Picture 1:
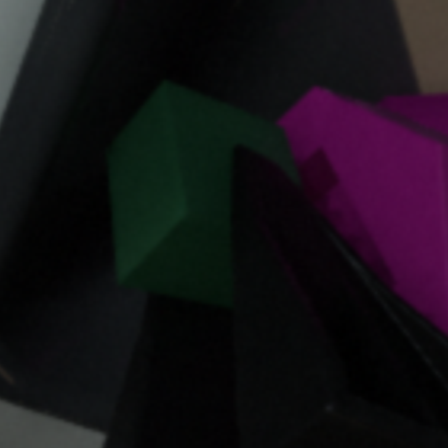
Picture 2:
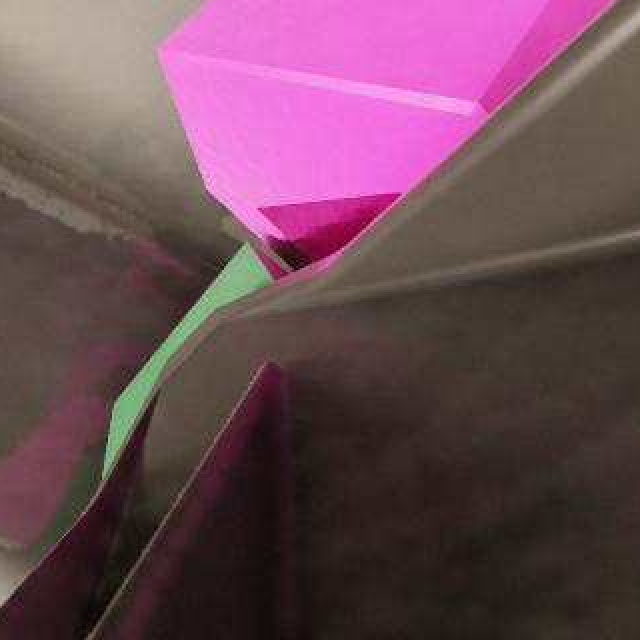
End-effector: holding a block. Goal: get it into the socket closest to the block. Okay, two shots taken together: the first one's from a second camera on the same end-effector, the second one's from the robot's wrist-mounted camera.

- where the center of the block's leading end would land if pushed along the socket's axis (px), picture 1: (286, 218)
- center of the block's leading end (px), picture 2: (334, 323)
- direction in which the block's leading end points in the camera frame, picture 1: [0.76, 0.32, 0.57]

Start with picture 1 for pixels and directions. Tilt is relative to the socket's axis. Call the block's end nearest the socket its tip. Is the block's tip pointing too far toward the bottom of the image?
Yes

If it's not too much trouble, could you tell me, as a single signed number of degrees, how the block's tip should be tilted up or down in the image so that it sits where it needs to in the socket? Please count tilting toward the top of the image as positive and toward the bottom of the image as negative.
+10°
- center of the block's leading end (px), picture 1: (269, 216)
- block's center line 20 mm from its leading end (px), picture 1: (202, 196)
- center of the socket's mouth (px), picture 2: (377, 270)

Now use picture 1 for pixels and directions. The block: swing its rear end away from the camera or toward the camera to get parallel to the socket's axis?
toward

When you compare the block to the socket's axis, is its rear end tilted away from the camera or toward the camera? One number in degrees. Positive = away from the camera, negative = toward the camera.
+13

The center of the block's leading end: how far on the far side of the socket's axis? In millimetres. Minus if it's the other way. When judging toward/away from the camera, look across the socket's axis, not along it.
+10

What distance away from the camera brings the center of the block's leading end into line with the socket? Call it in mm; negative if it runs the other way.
-10
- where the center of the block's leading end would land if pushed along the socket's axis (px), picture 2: (360, 286)

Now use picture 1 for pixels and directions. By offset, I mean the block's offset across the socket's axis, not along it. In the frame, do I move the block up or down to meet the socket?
down

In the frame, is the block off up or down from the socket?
up
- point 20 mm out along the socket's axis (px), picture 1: (265, 240)
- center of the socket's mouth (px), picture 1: (318, 243)
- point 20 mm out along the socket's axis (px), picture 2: (286, 404)
